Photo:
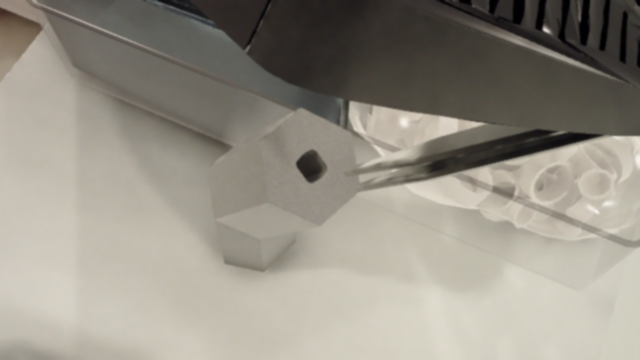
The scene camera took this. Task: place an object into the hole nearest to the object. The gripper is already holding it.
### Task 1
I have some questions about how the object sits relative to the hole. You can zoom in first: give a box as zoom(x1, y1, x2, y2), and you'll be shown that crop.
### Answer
zoom(220, 100, 420, 300)
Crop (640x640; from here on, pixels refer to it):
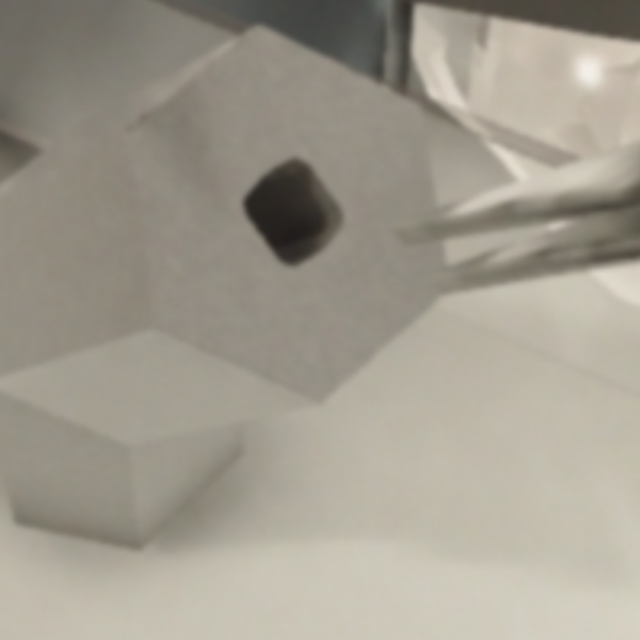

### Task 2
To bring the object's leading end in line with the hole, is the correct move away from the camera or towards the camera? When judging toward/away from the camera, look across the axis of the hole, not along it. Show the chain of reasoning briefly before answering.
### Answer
Leading end at (420, 258), hole at (294, 211)
Gap along the axis ≈ 32.0 mm
Pushed straight in, it lands at (247, 311)
Its miss has a component of 76.4 px towards the camera
Scale that way ≈ 10.06 px/mm
Offset = 76.4 / 10.06 = 7.6 mm
=> away

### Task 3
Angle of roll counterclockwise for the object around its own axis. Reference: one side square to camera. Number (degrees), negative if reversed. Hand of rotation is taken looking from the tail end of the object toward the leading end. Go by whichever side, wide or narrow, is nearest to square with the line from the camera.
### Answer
25

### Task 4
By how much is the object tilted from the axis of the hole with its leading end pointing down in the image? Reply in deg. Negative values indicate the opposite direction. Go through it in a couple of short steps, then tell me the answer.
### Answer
Leading end at (420, 258)
30 mm back along its center line: (638, 201)
If it were straight, that would be at (637, 191)
The difference has a component of 9.6 px down in the image
At about 15.18 px/mm, that's 9.6 / 15.18 = 0.6 mm
Its tail end leans asin(0.6 / 30) = 1° that way, so its leading end points up in the image
=> -1

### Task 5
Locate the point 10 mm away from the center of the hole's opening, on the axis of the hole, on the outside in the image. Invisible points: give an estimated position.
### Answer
(344, 193)

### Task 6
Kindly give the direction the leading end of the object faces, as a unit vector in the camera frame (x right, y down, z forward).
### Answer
[-0.44, 0.13, 0.89]
